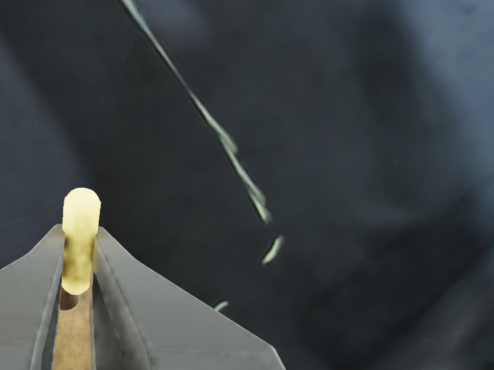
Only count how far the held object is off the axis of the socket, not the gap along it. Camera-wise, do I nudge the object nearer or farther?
farther
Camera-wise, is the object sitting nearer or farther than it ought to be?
nearer
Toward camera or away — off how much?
7 mm toward the camera.
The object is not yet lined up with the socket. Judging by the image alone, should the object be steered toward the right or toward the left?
Toward the left
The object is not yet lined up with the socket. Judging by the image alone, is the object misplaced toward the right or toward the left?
Toward the right
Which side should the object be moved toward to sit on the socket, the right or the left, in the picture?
left
